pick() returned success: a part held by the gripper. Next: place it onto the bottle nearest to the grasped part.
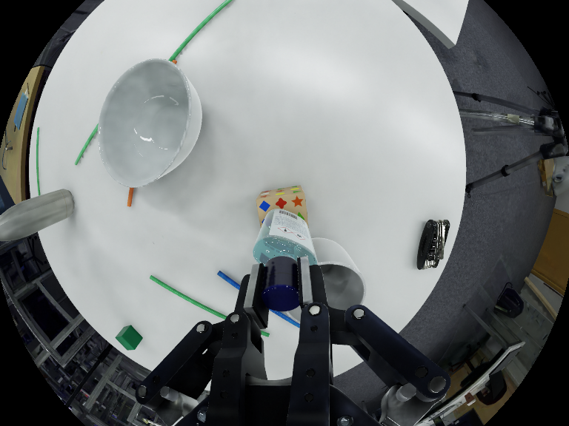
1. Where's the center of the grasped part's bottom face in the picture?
[282, 269]

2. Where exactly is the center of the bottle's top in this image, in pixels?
[285, 264]

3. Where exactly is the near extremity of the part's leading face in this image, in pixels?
[282, 255]

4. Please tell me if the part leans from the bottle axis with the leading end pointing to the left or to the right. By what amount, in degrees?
1 deg left

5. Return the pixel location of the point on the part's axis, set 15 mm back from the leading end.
[281, 285]

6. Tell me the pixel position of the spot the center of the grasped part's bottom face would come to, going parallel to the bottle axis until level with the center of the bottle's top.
[282, 264]

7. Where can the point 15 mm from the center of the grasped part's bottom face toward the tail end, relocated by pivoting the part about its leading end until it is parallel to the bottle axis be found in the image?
[281, 282]

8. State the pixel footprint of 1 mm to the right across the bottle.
1.4

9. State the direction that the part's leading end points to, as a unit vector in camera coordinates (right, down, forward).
[0.01, -0.44, 0.90]

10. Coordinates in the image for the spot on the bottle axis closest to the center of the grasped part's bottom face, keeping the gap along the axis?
[285, 269]

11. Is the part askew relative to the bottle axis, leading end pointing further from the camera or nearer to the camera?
Nearer

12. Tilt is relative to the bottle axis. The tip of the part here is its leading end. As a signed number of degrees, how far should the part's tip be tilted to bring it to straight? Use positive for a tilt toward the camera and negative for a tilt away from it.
-11°
